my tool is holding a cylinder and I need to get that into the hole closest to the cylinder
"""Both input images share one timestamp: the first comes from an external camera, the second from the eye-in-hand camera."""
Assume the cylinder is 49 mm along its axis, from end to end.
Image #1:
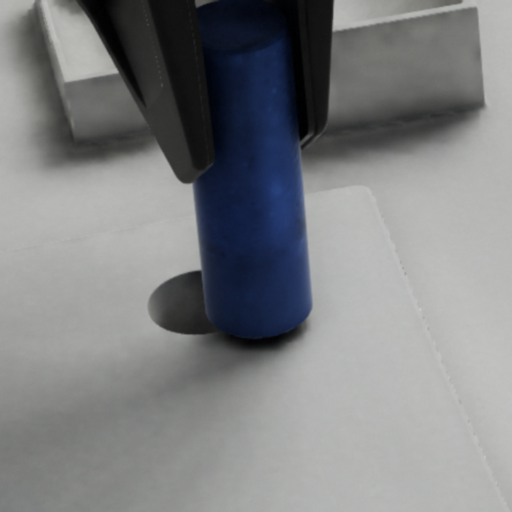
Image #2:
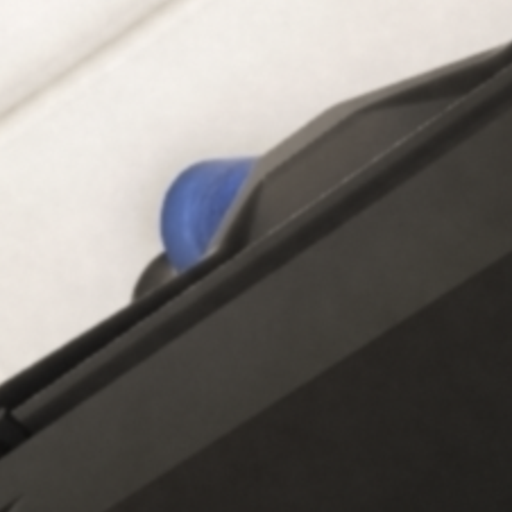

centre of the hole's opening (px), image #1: [201, 301]
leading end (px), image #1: [259, 309]
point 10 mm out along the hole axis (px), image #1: [194, 246]
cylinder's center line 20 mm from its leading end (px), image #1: [248, 197]
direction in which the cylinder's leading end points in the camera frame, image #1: [0.08, 0.80, 0.60]
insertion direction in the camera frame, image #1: [0.10, 0.80, 0.59]
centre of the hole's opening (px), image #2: [193, 310]
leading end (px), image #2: [214, 224]
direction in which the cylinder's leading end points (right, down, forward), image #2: [-0.42, 0.01, 0.91]
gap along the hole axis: 2 mm
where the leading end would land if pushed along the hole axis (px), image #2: [208, 224]
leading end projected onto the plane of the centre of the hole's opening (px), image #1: [260, 319]

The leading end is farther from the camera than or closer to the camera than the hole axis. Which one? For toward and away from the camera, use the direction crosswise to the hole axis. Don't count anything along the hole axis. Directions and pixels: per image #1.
closer

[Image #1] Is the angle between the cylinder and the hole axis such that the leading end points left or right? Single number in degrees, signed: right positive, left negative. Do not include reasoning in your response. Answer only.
-1

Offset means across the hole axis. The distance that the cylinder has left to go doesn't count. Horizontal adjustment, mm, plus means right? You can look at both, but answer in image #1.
-8 mm

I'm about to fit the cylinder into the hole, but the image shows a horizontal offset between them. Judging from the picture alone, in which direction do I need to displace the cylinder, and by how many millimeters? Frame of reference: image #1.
Left, 8 mm.

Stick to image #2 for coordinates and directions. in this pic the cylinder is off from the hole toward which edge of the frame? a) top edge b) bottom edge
a

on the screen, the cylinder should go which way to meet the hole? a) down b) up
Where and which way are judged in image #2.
a
